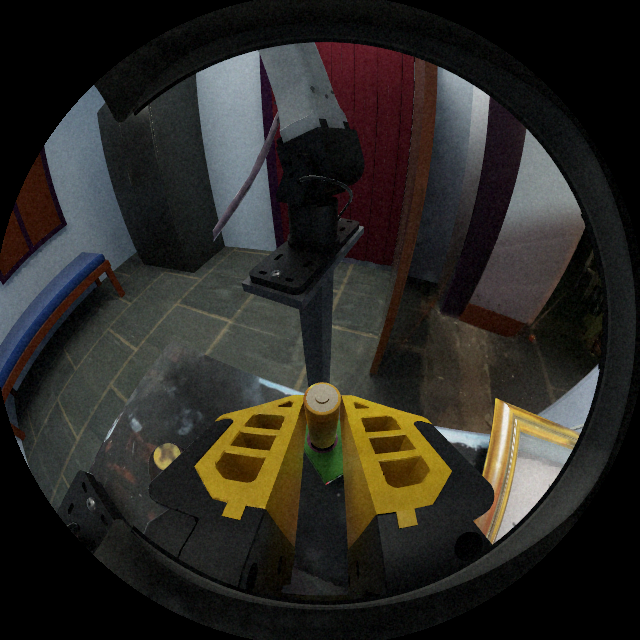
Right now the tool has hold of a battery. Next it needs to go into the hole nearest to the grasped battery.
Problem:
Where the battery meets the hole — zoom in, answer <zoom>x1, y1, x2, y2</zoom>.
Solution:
<zoom>280, 400, 380, 500</zoom>
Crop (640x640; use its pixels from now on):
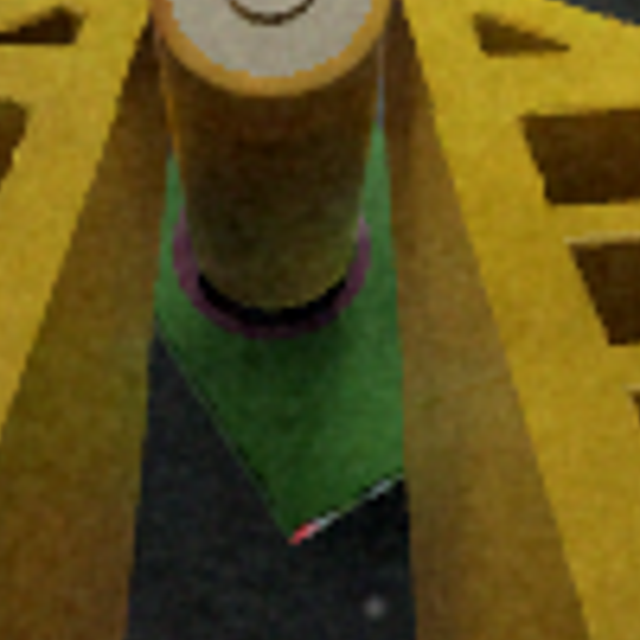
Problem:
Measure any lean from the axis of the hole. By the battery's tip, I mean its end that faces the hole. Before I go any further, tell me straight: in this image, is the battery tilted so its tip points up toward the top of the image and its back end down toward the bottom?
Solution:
No
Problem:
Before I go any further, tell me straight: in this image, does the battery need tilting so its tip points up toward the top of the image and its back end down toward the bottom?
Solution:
Yes
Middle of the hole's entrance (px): (271, 247)
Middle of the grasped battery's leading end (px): (273, 235)
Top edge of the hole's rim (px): (270, 168)
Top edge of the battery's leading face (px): (273, 161)
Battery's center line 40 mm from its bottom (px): (270, 48)
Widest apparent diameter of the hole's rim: 170 px
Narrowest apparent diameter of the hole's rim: 157 px
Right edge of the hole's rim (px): (356, 245)
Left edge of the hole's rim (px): (185, 246)
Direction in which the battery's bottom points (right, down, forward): [0.01, 0.73, 0.68]
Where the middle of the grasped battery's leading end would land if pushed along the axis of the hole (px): (273, 246)
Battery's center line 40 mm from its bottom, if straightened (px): (271, 85)
